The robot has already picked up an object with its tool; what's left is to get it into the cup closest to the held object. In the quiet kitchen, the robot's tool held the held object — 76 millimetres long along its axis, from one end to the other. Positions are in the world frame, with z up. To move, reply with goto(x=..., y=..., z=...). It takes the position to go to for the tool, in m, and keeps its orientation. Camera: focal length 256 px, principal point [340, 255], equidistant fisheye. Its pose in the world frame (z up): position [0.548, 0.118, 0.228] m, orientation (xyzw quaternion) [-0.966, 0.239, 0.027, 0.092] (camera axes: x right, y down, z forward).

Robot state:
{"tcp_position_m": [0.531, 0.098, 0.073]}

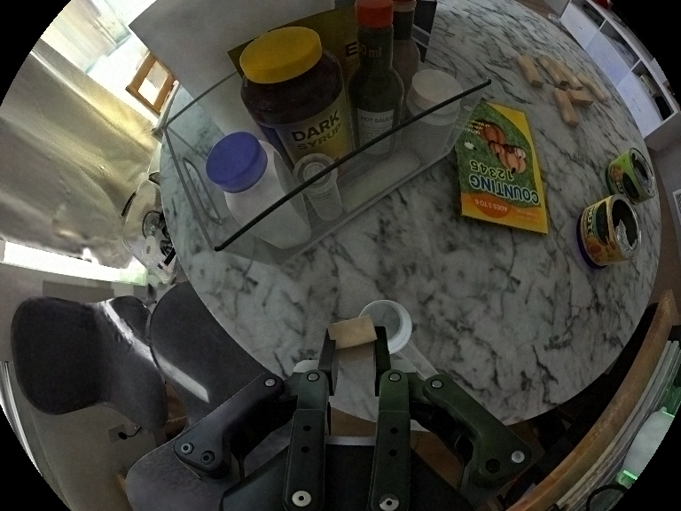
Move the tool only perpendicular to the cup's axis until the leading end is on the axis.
goto(x=0.560, y=0.104, z=0.073)
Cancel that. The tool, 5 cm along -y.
goto(x=0.531, y=0.048, z=0.073)
